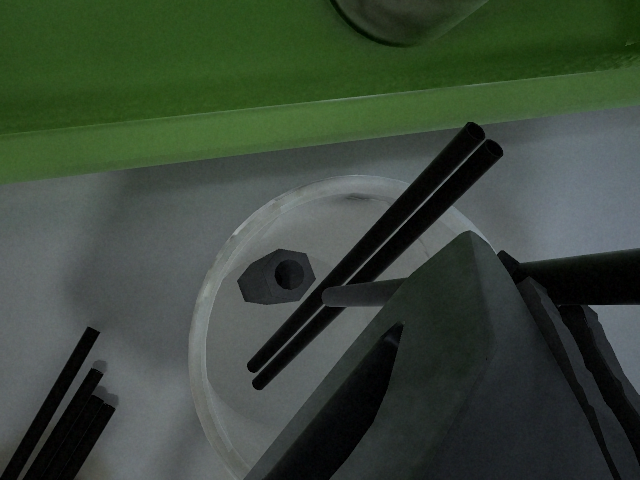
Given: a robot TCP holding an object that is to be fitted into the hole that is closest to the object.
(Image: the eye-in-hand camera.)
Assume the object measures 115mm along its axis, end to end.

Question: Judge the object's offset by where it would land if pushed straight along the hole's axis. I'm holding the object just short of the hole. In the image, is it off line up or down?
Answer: down
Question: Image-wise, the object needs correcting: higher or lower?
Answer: Higher
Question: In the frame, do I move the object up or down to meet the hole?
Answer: up
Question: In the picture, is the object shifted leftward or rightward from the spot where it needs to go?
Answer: It's shifted rightward.
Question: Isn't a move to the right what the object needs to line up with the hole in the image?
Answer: No
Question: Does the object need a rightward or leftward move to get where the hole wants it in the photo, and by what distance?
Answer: Leftward, 4.8 mm
